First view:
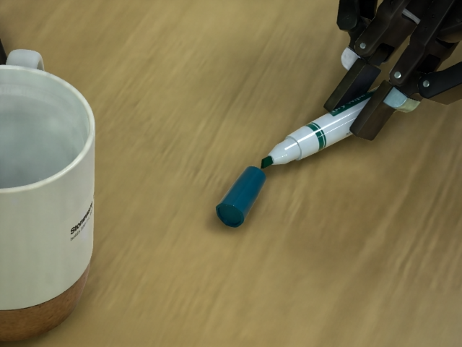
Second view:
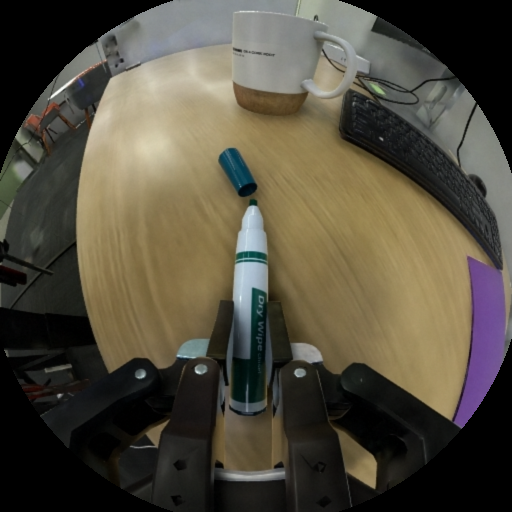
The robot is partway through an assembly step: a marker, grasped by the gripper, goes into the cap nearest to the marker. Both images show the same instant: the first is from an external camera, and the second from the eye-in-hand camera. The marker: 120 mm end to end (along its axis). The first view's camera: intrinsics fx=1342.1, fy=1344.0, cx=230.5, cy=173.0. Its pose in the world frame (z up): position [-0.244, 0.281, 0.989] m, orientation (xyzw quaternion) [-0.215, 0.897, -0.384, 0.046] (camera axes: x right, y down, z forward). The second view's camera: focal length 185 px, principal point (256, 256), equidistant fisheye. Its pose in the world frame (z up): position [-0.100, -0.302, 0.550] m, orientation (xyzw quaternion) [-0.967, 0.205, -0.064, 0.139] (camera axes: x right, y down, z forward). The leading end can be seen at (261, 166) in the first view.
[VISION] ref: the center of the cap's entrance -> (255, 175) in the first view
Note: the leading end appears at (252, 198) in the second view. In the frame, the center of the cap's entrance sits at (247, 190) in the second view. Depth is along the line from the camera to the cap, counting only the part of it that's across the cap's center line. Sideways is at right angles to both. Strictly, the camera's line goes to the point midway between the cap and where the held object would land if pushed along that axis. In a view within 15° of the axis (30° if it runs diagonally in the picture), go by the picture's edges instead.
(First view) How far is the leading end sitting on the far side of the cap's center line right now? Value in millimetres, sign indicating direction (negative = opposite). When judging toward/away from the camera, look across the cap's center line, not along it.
-0.6
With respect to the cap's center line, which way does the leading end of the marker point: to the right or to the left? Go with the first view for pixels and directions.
Left
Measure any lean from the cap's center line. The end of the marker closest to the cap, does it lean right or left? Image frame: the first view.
It leans left.
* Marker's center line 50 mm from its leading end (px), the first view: (325, 132)
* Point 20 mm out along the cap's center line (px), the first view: (269, 154)
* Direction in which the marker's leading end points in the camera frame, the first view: [-0.77, 0.40, -0.49]
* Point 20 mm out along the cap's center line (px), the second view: (261, 214)
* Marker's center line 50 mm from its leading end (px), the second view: (249, 279)
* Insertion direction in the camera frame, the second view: [-0.42, -0.87, 0.25]
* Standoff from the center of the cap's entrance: 7.9 mm
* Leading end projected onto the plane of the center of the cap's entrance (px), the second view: (247, 189)
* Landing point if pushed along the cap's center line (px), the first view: (255, 174)
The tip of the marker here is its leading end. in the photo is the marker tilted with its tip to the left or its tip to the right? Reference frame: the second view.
right
